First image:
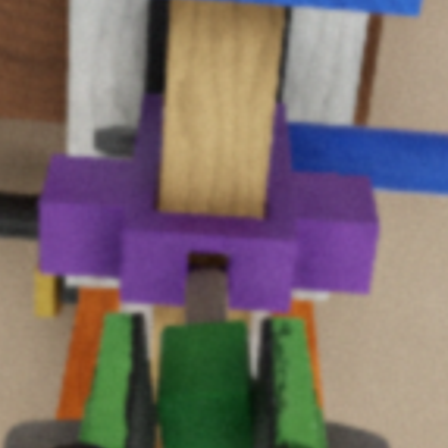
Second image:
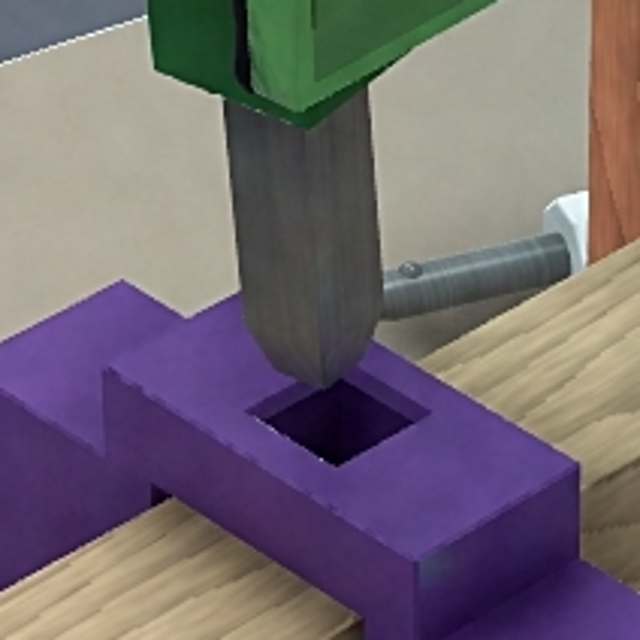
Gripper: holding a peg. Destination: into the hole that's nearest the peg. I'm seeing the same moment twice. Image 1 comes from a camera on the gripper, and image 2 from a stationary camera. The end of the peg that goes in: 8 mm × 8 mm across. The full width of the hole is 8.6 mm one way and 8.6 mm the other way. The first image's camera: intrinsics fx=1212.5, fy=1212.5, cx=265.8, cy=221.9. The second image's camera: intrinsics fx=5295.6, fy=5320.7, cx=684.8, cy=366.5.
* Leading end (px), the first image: [207, 278]
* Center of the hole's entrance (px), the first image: [207, 273]
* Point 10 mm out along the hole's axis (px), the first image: [206, 300]
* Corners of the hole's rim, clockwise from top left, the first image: [186, 252], [231, 255], [228, 293], [183, 290]
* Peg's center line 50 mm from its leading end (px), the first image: [207, 429]
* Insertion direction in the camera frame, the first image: [-0.02, -0.51, 0.86]
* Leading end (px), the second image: [318, 365]
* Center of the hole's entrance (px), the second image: [338, 412]
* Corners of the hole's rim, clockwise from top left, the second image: [253, 411], [341, 363], [423, 412], [336, 462]
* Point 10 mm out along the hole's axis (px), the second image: [336, 305]
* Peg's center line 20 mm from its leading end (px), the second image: [300, 151]
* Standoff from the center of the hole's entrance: 5.5 mm
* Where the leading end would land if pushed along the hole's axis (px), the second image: [319, 423]
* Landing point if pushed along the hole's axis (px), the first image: [207, 264]

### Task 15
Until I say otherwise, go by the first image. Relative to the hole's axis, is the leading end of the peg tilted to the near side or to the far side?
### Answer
Far side

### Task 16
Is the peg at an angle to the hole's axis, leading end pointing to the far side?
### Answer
Yes

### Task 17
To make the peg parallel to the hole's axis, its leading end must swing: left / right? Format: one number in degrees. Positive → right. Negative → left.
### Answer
+1

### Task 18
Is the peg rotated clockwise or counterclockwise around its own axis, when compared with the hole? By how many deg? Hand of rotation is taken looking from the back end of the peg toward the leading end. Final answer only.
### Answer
Counterclockwise, 9 deg

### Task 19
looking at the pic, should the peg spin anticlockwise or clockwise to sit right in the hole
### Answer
clockwise

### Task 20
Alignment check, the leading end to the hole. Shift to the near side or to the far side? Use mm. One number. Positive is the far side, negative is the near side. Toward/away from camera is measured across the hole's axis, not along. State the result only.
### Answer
+2.1

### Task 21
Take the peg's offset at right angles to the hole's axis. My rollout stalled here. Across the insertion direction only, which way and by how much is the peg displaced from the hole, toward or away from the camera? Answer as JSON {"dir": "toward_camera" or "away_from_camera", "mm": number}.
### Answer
{"dir": "toward_camera", "mm": 2.1}

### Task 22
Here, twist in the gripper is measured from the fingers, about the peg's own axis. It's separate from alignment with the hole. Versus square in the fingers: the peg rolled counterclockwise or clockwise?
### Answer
Counterclockwise

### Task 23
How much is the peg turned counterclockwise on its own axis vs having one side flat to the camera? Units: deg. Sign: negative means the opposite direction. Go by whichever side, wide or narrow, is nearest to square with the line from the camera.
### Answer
+5
